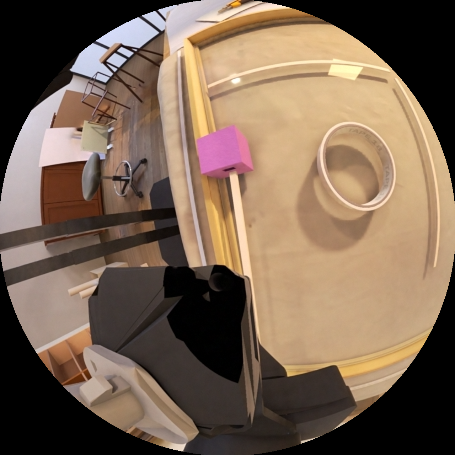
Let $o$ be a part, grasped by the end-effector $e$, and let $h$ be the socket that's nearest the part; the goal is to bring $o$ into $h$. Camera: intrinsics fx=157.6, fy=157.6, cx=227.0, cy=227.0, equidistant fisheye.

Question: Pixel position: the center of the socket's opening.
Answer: (229, 169)
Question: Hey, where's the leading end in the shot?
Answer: (233, 172)
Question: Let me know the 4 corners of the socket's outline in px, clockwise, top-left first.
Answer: (221, 170), (233, 166), (236, 168), (225, 171)
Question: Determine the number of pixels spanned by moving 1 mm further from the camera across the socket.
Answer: 0.3
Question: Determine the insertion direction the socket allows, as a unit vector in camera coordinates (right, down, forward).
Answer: [-0.17, -0.98, -0.09]
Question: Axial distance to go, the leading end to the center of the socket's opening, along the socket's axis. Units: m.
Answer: 0.0042 m
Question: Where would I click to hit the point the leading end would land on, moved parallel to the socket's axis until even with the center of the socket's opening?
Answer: (232, 167)
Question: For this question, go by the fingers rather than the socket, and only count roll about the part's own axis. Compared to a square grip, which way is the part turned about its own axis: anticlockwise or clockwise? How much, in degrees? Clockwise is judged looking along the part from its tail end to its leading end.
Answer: Can't tell exactly from this view: probably between 14.0° clockwise and 44.0° anticlockwise. A closer look or another angle would help.
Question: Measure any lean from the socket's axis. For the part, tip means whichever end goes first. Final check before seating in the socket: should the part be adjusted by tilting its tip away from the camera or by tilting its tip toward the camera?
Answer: It should be adjusted by tilting its tip 5.5° toward the camera.
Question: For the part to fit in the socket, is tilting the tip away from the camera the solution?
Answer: No
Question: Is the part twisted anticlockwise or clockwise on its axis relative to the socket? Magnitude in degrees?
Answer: Unclear from this view: somewhere between 26.0° clockwise and 32.0° anticlockwise. I'd look again from closer, or from another side.
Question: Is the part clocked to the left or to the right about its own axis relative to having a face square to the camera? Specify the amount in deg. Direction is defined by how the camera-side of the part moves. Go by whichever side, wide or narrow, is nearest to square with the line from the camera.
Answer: Can't tell exactly from this view: probably between 70.0° left and 11.0° left. A closer look or another angle would help.
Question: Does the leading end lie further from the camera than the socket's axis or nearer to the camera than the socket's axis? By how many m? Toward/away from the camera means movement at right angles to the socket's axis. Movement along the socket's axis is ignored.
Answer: Unclear from this view: probably between 0.0150 m nearer and 0.0010 m nearer. A closer look or another angle would help.
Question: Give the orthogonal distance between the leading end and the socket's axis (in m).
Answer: 0.0055
